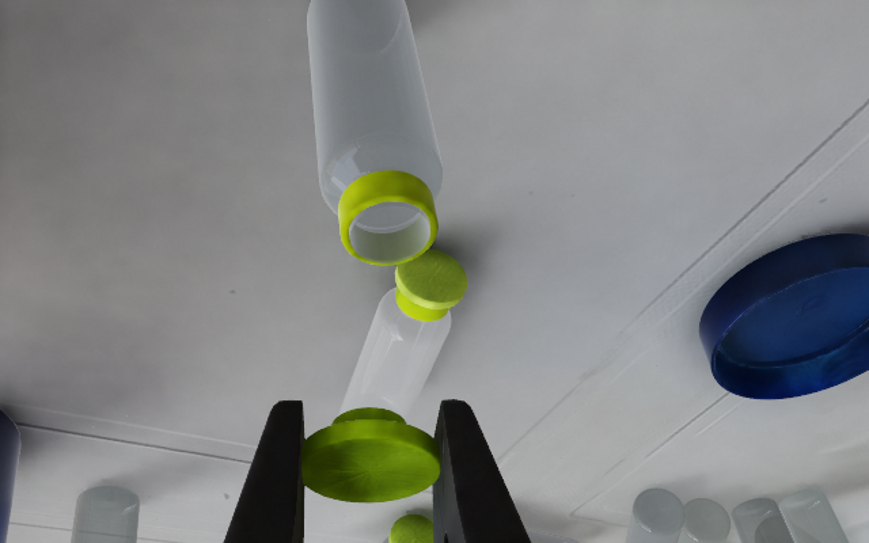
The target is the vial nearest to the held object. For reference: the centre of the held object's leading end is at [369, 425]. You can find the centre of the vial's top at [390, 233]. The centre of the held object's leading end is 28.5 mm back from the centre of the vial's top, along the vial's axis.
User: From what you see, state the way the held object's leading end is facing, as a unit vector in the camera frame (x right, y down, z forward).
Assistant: [-0.05, -0.78, 0.62]
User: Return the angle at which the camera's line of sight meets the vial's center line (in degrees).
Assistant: 45 degrees
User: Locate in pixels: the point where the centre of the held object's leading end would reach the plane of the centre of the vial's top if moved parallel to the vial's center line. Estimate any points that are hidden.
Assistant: [350, 261]
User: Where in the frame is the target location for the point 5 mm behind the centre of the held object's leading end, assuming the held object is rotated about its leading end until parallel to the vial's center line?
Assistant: [373, 460]
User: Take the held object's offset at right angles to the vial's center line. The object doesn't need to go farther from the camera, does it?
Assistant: No, it doesn't.
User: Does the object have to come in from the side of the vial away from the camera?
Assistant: Yes
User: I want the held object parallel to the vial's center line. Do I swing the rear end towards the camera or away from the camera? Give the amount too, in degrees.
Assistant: towards, 4 degrees
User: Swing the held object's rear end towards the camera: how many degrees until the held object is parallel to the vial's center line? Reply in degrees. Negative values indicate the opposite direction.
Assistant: 4
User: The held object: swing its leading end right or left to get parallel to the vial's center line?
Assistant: left
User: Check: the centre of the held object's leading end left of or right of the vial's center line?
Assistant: left
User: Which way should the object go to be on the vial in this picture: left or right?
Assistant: right
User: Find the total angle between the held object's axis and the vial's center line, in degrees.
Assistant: 7 degrees
